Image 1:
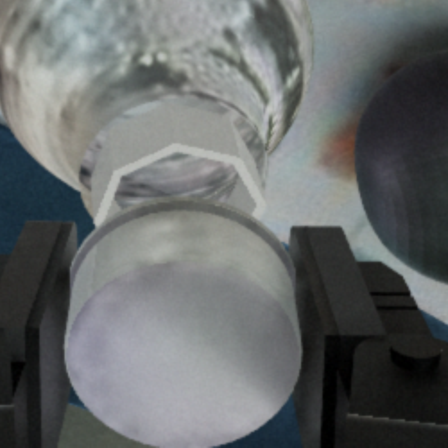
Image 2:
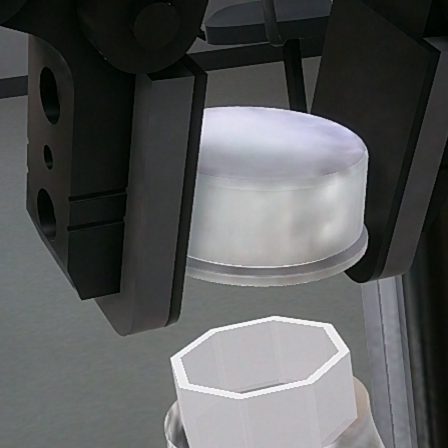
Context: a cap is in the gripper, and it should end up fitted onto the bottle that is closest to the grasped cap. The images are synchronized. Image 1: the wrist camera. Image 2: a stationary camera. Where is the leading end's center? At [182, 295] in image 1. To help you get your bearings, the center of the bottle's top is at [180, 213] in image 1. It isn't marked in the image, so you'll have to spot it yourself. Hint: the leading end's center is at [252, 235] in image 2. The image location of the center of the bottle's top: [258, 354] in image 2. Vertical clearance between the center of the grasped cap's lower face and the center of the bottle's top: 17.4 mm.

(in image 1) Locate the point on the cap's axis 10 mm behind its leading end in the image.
[181, 341]
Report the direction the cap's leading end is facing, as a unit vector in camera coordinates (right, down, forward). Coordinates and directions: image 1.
[0.04, -0.42, 0.90]
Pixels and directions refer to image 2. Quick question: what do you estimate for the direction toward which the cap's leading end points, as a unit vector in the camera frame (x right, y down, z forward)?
[-0.06, 0.90, 0.43]
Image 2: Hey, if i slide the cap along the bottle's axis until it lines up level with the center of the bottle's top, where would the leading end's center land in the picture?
[269, 350]
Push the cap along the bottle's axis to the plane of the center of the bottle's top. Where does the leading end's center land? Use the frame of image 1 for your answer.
[168, 214]
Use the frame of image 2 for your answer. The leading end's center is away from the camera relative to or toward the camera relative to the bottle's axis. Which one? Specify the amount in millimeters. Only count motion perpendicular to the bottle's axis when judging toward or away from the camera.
away, 1 mm
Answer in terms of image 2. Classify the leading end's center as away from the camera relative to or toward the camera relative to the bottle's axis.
away
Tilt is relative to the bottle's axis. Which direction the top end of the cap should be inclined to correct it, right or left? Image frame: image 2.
It should be inclined to the left.
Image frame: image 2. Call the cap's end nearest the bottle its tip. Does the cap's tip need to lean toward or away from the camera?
It needs to lean toward the camera.
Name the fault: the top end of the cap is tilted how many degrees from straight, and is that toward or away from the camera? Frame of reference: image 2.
5 degrees toward the camera
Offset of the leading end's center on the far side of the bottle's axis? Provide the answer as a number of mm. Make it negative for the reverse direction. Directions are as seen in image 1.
0
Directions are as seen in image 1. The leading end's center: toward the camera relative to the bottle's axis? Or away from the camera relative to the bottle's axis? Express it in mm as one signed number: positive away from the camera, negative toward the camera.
0
